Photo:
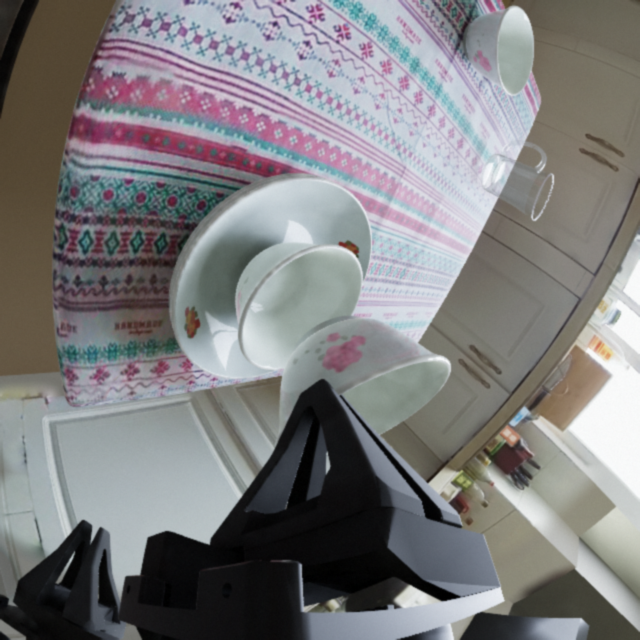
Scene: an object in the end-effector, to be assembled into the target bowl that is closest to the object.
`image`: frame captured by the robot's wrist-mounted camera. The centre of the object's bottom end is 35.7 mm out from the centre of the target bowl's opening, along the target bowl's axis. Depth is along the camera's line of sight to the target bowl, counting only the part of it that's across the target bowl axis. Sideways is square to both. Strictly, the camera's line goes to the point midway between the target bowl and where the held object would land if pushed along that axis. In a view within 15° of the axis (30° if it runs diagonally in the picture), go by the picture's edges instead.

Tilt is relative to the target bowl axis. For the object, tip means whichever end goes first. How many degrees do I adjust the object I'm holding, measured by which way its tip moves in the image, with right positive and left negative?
-15°
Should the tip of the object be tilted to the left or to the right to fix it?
The tip should be tilted to the left.
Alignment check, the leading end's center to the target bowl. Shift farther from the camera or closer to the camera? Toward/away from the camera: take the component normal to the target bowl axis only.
farther
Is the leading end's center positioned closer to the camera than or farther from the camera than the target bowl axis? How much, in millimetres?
6 mm closer
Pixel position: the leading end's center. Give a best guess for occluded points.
[331, 344]
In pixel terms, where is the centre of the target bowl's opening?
[307, 313]
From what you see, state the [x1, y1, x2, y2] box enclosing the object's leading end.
[291, 315, 369, 369]
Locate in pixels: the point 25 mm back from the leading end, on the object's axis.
[347, 376]
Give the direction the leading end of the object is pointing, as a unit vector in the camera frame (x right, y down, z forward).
[-0.37, -0.72, 0.58]
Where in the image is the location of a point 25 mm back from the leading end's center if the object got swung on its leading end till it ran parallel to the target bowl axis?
[357, 370]
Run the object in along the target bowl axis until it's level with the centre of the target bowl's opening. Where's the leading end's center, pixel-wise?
[300, 313]
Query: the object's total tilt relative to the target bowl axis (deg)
15
